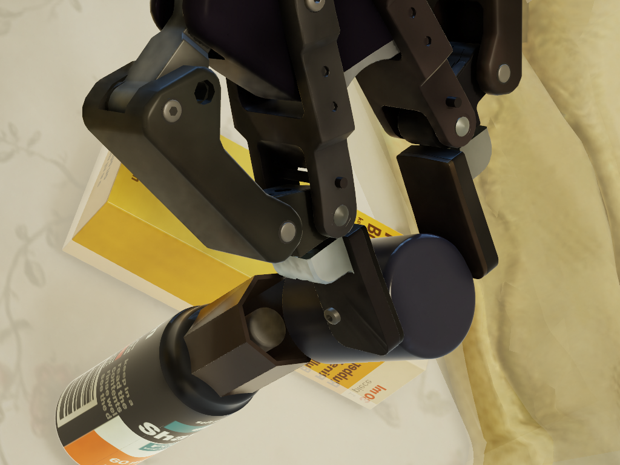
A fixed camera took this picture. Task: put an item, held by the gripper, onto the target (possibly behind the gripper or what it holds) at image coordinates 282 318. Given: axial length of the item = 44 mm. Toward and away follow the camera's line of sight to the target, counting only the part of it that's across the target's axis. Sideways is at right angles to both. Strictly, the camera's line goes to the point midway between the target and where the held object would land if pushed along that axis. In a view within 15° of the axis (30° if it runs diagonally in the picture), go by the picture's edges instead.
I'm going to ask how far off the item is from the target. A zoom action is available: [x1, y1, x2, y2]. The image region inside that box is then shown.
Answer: [150, 115, 500, 465]
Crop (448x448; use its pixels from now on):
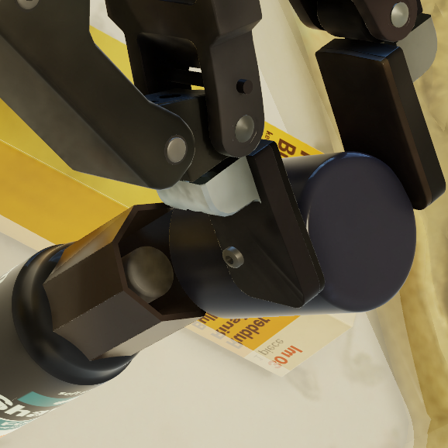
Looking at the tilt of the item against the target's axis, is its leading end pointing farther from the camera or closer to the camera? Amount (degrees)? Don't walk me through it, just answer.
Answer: Closer, 1°
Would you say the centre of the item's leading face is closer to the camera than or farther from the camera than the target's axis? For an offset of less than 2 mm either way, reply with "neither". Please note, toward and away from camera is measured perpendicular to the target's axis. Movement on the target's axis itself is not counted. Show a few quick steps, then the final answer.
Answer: Leading end at (229, 241), target at (168, 260)
Gap along the axis ≈ 5.1 mm
Pushed straight on, it lands at (217, 247)
Its miss has a component of 48.3 px farther from the camera
Scale that way ≈ 3.65 px/mm
Offset = 48.3 / 3.65 = 13.2 mm
Answer: Farther
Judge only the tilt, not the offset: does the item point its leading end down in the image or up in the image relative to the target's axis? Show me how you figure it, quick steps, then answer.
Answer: Leading end at (229, 241)
30 mm back along its center line: (318, 234)
If it were straight, that would be at (301, 199)
The difference has a component of 38.6 px down in the image
At about 4.68 px/mm, that's 38.6 / 4.68 = 8.2 mm
Its rear end leans asin(8.2 / 30) = 16° that way, so its leading end points up in the image
Answer: Up
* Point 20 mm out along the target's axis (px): (215, 233)
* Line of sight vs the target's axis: 35°
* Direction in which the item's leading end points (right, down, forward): [-0.63, 0.08, 0.77]
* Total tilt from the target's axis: 16°
